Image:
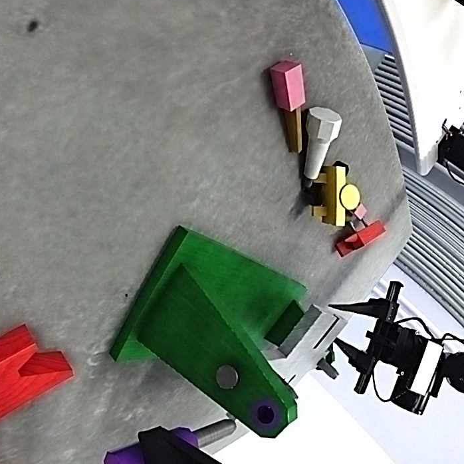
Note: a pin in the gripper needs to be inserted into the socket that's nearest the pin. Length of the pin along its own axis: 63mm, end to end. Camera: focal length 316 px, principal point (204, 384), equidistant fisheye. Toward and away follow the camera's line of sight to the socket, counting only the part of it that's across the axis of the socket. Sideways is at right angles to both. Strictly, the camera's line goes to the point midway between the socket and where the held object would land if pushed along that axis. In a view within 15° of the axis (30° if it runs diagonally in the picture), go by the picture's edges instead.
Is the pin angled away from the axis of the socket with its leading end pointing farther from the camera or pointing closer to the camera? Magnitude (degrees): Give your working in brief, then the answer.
Leading end at (231, 425)
50 mm back along its center line: (144, 461)
If it were straight, that would be at (156, 458)
The difference has a component of 12.7 px farther from the camera
At about 1.82 px/mm, that's 12.7 / 1.82 = 7.0 mm
Its tail end leans asin(7.0 / 50) = 8° that way, so its leading end points closer to the camera
Answer: Closer, 8°

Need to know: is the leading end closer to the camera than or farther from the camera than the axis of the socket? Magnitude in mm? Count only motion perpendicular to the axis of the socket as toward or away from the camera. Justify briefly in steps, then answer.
Leading end at (231, 425), socket at (265, 414)
Gap along the axis ≈ 31.4 mm
Pushed straight in, it lands at (260, 411)
Its miss has a component of 2.7 px farther from the camera
Scale that way ≈ 1.62 px/mm
Offset = 2.7 / 1.62 = 1.7 mm
Answer: Farther, 1.7 mm

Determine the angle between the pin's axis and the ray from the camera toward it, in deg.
42°

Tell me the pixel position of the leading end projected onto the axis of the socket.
(237, 429)
